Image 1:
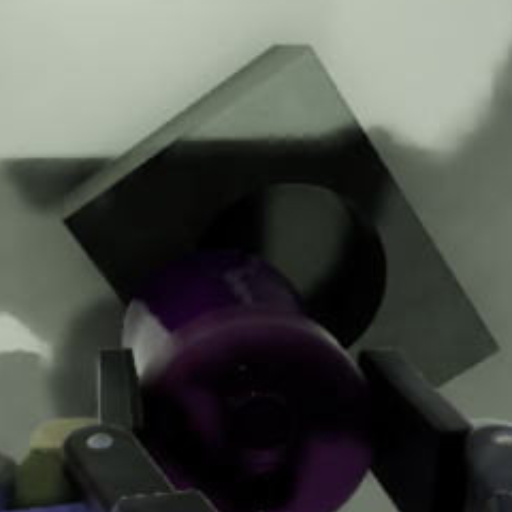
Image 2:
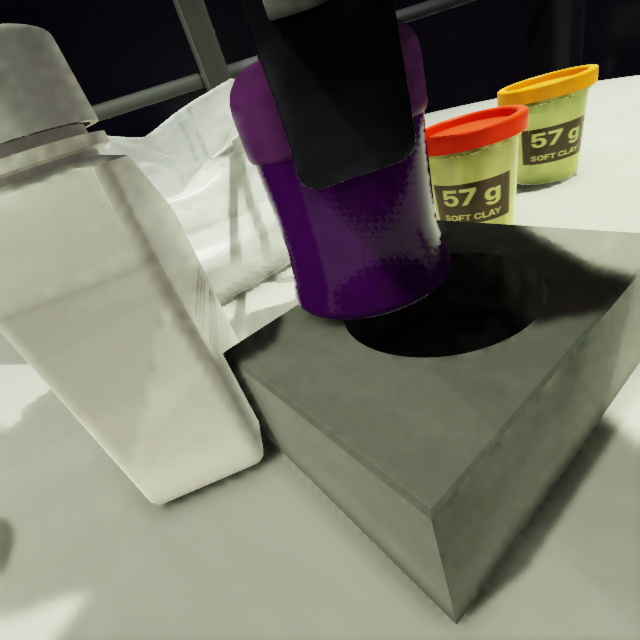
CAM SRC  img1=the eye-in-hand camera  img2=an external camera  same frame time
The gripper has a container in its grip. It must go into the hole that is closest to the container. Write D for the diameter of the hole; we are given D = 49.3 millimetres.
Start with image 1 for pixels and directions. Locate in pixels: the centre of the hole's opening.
(286,281)

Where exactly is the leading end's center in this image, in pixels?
(214,336)

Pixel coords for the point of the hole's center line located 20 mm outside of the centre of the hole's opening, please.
(308,306)

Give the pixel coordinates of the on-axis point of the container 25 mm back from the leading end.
(231,376)

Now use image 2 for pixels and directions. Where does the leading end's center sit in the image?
(370,277)

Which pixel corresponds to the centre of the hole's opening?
(435,295)

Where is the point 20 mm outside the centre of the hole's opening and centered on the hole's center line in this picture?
(424,222)

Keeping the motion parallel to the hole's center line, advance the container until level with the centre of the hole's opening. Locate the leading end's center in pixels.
(371,282)

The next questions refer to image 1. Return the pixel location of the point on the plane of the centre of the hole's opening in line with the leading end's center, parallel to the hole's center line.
(213,334)

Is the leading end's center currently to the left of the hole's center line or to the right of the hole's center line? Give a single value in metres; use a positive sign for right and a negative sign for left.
-0.0175

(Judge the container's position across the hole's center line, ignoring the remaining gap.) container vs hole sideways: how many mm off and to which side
17.5 mm, left

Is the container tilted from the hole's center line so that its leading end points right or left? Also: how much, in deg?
0°

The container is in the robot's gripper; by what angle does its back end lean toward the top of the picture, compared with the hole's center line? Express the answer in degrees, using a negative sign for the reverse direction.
0

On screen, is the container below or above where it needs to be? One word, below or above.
below

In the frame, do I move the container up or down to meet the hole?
up
